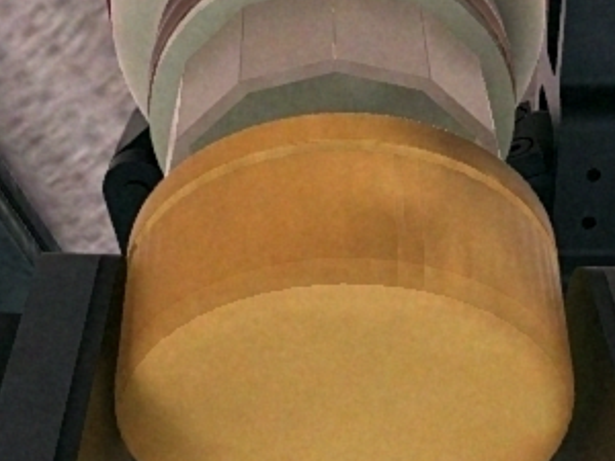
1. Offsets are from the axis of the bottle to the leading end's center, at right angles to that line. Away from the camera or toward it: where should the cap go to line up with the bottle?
Toward it
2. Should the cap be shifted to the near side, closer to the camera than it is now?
Yes
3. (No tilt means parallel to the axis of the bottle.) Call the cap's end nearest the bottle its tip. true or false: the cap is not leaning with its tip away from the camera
true
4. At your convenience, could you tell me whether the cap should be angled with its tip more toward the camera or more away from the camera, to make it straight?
Away
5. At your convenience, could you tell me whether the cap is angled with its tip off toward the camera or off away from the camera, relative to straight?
Toward
